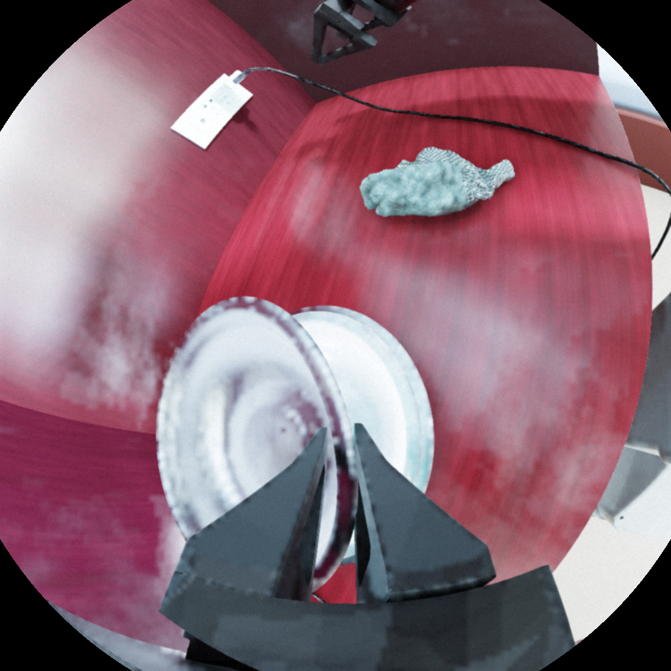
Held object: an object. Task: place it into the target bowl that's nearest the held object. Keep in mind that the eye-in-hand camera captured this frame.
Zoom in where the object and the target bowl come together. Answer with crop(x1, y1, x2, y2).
crop(110, 281, 500, 671)
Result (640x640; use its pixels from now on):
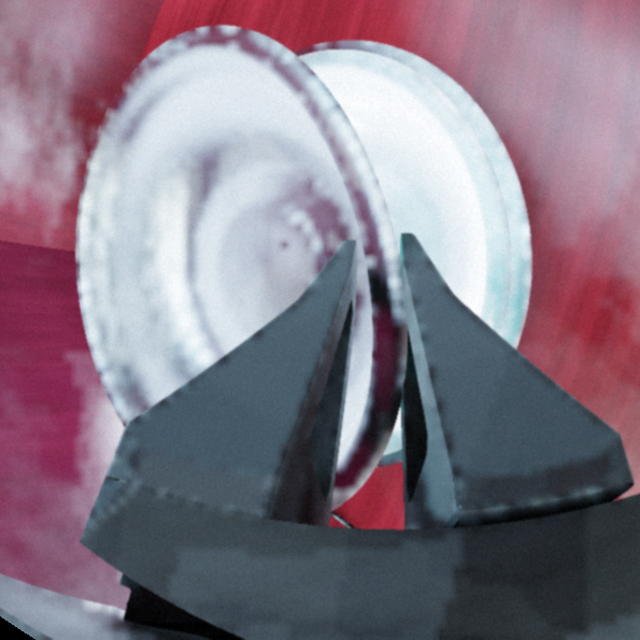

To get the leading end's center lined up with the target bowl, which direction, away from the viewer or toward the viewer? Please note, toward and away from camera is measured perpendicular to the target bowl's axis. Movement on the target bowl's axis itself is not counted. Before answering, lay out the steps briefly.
Leading end at (264, 273), target bowl at (291, 255)
Gap along the axis ≈ 7.8 mm
Pushed straight in, it lands at (277, 273)
Its miss has a component of 14.6 px away from the viewer
Scale that way ≈ 1.74 px/mm
Offset = 14.6 / 1.74 = 8.4 mm
=> toward

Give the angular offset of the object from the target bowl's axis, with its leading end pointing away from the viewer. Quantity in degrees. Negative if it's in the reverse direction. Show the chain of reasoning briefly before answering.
If it were straight, the object would be seen about 46° from end-on
It's seen about 46° from end-on
Its back end leans 46 - 46 = 0°
=> 0
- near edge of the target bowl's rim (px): (485, 238)
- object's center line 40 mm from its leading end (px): (183, 281)
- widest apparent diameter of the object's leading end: 246 px
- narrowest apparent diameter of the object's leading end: 178 px
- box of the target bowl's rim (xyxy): [182, 65, 485, 443]
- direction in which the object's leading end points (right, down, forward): [0.53, 0.22, 0.82]
